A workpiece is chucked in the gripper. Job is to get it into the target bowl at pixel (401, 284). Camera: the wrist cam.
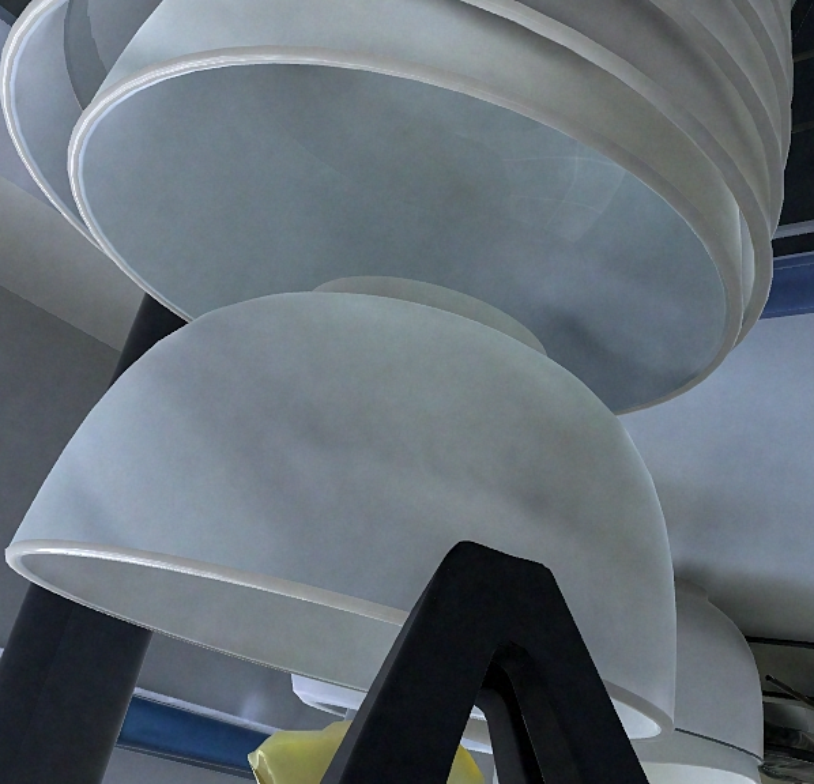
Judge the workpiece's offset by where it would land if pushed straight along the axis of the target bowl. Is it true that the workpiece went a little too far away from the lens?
Yes
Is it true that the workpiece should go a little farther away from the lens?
No
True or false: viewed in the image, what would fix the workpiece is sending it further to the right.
False
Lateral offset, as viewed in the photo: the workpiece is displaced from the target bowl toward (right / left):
Right
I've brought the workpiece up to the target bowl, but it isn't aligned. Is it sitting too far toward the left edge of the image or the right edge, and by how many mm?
The right edge, 7.2 mm
